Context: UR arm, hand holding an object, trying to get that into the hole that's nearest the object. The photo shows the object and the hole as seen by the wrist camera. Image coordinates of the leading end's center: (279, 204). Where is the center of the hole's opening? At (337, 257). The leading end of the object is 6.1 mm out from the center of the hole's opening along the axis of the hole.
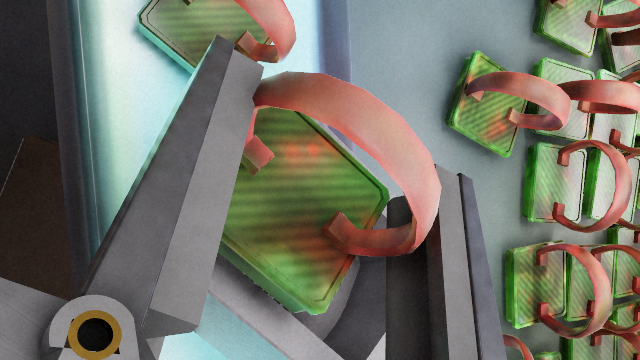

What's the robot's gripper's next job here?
Tilt the object's tail end 5° toward the bottom of the picture, pivoting on its leading end. Move the object 1.82 cm toward the bottom of the picture and 1.74 cm to the far side. Then guide it straight in.

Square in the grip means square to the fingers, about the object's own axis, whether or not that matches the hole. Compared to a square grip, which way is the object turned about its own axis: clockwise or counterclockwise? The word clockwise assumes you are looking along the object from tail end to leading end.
clockwise

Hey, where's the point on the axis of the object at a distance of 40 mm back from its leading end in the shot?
(366, 151)

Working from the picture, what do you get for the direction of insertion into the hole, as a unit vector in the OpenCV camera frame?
[-0.54, 0.23, 0.81]

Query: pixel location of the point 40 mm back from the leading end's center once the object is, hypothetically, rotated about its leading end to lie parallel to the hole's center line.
(375, 165)

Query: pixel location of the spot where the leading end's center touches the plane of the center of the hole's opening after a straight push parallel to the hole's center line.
(268, 209)

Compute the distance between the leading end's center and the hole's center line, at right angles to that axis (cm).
2.52 cm
